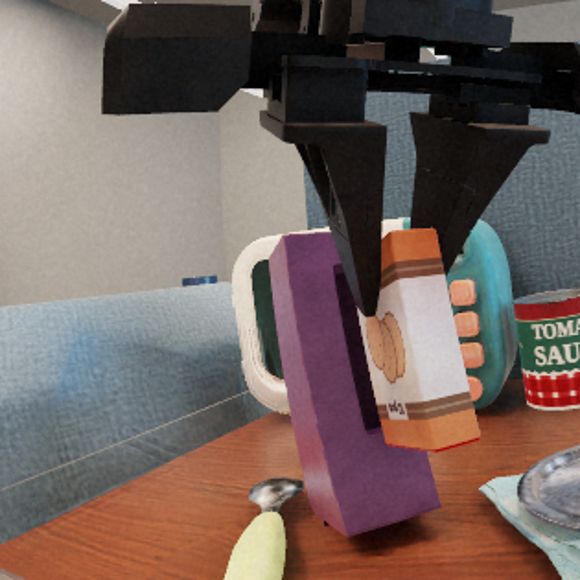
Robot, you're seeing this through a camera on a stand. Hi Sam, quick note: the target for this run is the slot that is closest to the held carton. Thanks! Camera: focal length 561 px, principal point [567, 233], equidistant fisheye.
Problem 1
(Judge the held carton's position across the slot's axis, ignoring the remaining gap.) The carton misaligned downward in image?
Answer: Yes
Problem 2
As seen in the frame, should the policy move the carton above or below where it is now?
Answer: Above
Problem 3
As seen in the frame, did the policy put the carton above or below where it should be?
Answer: Below
